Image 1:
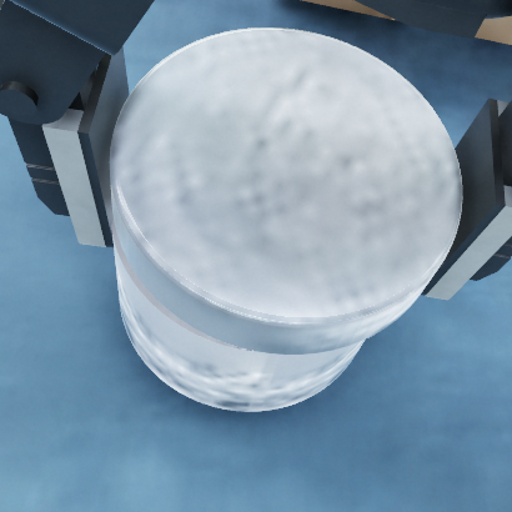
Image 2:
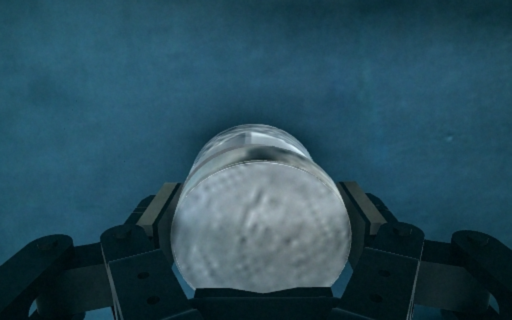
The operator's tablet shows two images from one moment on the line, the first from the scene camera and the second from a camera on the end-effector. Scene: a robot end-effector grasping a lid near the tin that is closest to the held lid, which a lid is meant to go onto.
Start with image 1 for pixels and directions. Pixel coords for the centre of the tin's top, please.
(267, 211)
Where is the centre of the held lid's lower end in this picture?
(284, 197)
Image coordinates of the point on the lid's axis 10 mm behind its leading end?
(292, 166)
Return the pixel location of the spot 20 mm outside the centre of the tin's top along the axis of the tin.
(283, 145)
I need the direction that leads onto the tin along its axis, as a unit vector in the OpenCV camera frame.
[-0.19, 0.48, 0.86]
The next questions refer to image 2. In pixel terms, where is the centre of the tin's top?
(254, 218)
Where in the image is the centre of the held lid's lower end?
(260, 225)
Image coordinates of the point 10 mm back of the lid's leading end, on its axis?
(260, 241)
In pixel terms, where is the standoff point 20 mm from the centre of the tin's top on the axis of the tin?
(254, 245)
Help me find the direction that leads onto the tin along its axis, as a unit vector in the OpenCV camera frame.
[-0.01, -0.30, 0.96]
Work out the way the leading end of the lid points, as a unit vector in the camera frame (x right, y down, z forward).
[0.00, -0.35, 0.94]
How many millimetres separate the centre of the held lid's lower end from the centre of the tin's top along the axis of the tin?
5.8 mm
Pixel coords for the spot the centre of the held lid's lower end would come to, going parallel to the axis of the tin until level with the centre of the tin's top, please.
(260, 218)
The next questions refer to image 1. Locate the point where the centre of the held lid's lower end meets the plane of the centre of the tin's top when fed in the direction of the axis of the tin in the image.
(279, 214)
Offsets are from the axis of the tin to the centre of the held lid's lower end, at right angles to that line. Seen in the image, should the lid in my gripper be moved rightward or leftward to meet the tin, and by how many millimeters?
Leftward, 2.3 mm
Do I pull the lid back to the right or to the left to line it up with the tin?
left
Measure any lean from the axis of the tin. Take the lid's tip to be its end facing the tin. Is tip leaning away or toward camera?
away
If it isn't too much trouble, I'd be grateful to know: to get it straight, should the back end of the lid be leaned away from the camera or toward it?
Away
